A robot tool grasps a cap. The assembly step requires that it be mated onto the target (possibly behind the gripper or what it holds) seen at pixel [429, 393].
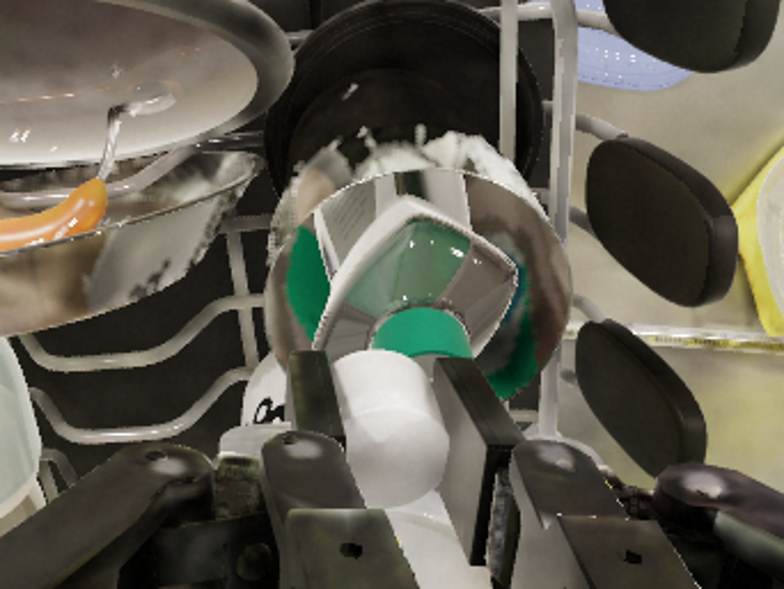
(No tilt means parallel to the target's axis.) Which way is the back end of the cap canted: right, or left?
It's canted right.
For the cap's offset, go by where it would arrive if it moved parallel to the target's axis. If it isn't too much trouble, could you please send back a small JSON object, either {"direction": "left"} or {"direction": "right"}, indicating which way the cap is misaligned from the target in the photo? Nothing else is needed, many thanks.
{"direction": "left"}
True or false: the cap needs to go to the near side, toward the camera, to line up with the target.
False
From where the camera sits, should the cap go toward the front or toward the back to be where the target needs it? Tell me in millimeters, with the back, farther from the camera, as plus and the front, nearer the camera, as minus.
+3 mm
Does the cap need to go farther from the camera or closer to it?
Farther from the camera, by 3 mm.
